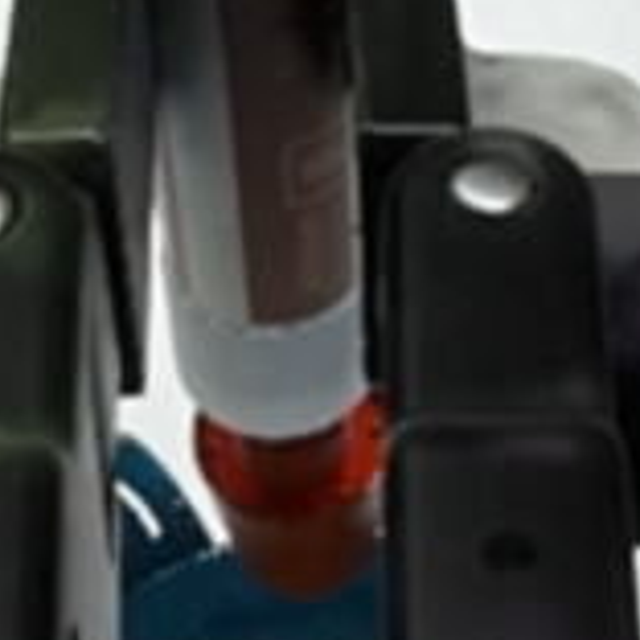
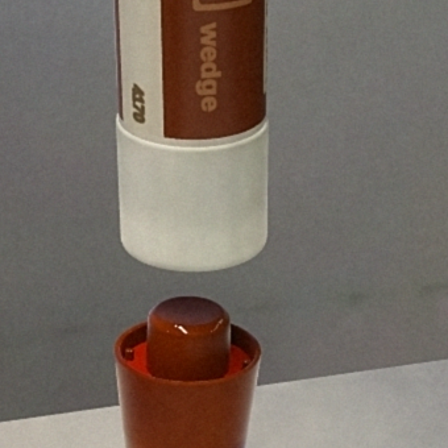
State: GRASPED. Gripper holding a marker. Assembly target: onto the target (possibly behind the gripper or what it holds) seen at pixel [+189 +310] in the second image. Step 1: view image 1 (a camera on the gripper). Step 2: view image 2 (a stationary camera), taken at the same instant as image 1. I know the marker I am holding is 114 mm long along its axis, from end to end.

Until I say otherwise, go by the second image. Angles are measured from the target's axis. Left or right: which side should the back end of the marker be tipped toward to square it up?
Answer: Right
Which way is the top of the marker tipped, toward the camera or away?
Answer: toward
